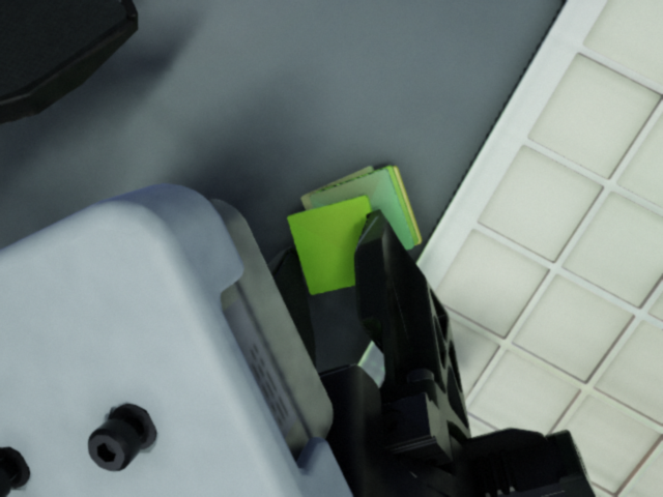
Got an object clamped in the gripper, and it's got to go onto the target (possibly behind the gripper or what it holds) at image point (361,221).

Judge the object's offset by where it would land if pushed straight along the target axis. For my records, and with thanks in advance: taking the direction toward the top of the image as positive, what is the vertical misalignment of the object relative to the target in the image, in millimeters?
-7.1 mm

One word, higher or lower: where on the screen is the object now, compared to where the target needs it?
lower

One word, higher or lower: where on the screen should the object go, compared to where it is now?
higher

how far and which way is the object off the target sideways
6.4 mm left

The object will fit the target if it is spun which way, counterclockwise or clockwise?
counterclockwise

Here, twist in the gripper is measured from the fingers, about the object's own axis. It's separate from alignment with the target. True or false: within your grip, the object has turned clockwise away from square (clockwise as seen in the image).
True

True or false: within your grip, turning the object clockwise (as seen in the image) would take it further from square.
True
